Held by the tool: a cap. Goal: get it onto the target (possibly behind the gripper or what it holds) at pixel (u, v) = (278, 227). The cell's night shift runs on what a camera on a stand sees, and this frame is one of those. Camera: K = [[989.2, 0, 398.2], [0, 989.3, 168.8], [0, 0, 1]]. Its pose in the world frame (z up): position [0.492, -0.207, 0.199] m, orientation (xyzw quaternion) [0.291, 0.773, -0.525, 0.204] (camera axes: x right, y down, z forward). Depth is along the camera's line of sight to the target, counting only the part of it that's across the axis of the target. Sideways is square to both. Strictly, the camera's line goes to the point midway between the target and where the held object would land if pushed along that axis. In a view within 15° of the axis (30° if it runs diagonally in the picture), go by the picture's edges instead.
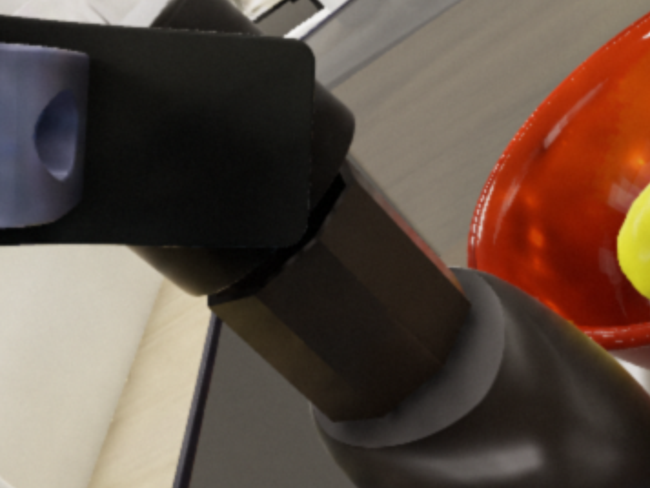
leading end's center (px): (268, 199)
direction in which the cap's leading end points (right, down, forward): [0.67, 0.64, 0.39]
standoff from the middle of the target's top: 2.6 mm
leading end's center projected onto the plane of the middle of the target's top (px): (282, 213)
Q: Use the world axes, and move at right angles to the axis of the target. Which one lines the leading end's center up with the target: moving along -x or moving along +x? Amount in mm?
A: +x, 1.2 mm
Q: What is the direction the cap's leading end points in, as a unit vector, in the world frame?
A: [-0.07, -0.02, -1.00]
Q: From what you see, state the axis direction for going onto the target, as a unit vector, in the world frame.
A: [0.00, 0.00, -1.00]
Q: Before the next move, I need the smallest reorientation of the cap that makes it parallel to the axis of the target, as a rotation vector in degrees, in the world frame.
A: [1, -4, 0]
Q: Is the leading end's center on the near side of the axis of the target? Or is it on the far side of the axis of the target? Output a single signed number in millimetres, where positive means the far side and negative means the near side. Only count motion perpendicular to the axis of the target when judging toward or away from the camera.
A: +2.7
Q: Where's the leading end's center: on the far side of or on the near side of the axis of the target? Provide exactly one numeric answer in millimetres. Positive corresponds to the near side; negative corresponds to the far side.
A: -2.7
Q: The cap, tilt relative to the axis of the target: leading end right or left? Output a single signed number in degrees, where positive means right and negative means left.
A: +4
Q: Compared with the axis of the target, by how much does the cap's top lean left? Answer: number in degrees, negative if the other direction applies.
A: +4
